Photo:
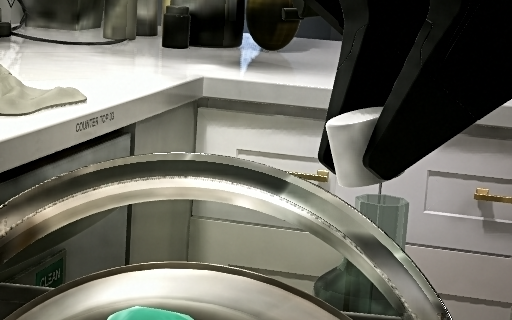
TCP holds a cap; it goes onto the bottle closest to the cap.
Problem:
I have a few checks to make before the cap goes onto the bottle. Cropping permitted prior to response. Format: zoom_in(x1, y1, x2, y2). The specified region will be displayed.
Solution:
zoom_in(280, 80, 420, 220)
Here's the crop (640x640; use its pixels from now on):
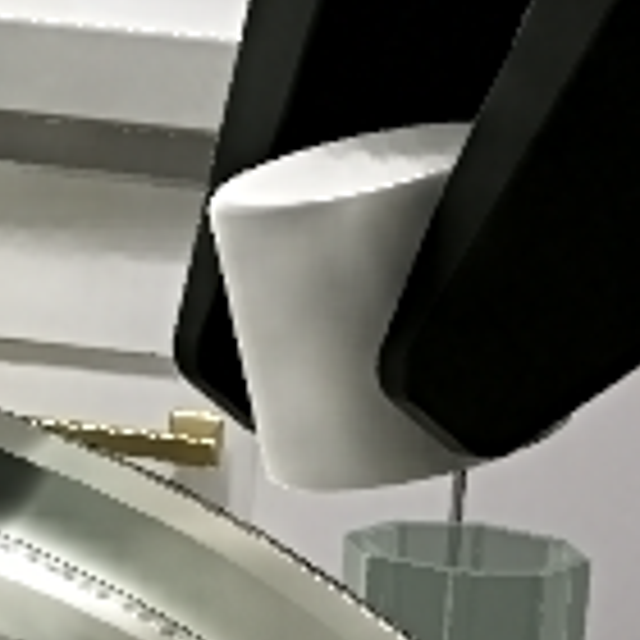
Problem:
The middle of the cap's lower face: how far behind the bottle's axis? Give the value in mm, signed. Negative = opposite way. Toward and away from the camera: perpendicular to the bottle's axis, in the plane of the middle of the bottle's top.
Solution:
-2.4
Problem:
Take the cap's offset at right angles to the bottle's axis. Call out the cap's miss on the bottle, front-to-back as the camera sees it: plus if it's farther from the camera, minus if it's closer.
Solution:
-2.4 mm
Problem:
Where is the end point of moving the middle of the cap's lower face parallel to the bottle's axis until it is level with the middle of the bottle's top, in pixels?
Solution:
(412, 549)
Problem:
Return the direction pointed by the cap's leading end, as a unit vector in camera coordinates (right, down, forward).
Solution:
[0.23, 0.95, 0.21]
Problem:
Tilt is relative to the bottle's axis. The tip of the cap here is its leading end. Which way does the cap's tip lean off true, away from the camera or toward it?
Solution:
Away
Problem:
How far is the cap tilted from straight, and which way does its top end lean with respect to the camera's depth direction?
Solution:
4 degrees, top end toward the camera
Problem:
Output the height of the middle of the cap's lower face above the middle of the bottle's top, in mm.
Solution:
8.0 mm
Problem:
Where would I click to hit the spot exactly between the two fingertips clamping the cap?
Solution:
(348, 423)
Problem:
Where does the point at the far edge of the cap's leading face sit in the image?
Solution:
(423, 402)
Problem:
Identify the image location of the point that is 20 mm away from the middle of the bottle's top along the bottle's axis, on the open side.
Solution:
(490, 278)
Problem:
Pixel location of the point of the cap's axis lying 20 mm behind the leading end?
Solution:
(362, 177)
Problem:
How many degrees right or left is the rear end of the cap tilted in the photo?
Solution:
17° left.
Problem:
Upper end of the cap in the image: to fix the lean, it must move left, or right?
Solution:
right
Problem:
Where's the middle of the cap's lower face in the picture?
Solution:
(421, 441)
